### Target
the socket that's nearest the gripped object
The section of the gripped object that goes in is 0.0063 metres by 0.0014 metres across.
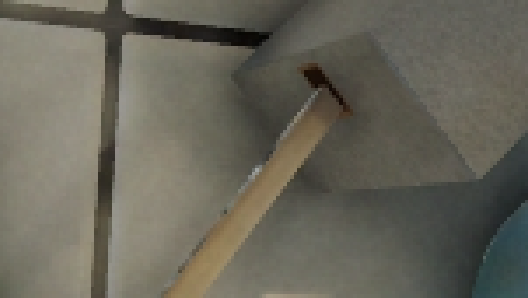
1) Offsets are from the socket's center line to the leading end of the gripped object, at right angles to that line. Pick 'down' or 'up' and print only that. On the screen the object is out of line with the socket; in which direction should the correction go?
up
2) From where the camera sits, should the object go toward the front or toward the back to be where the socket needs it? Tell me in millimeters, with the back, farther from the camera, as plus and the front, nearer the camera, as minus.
+2 mm
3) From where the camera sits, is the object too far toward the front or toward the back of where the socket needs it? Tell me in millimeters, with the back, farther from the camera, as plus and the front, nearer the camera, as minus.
-2 mm
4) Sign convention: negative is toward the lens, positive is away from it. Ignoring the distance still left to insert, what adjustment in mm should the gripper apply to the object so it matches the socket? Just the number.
2
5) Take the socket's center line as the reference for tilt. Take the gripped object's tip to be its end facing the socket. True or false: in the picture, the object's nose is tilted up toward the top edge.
True
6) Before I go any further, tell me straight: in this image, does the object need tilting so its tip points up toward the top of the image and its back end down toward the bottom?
No
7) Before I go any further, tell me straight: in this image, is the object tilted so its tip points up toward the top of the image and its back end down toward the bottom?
Yes
